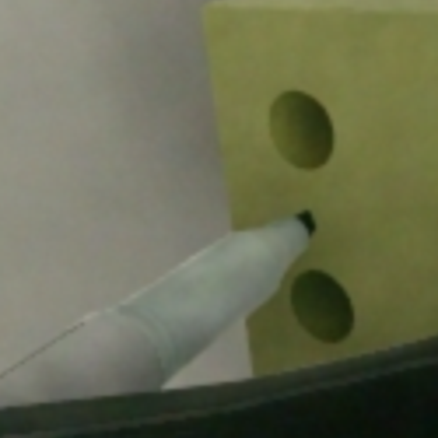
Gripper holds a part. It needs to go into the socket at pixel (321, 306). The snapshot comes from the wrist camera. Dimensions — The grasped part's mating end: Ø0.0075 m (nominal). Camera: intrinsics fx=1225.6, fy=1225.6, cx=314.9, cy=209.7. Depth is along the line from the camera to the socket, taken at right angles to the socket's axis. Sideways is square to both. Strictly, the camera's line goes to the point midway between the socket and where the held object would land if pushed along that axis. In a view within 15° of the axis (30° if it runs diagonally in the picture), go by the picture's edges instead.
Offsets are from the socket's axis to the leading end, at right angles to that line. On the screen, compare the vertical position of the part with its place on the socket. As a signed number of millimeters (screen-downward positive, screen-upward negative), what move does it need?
+9.1 mm
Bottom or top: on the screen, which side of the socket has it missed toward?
top
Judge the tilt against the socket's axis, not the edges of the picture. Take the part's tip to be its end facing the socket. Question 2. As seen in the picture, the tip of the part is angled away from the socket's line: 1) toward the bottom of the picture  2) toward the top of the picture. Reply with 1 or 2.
2
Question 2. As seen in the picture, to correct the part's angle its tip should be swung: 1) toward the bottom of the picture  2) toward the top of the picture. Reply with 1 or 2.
1
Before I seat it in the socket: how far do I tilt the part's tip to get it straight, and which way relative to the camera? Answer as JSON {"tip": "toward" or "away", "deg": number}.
{"tip": "toward", "deg": 3}
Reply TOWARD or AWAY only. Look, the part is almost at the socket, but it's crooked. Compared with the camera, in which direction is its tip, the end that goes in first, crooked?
AWAY
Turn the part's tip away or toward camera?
toward
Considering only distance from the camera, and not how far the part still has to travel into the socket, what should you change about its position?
Move it farther from the camera
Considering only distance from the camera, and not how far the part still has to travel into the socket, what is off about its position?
It is too close to the camera
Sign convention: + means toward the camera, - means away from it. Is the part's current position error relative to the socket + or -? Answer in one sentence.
The error is +.
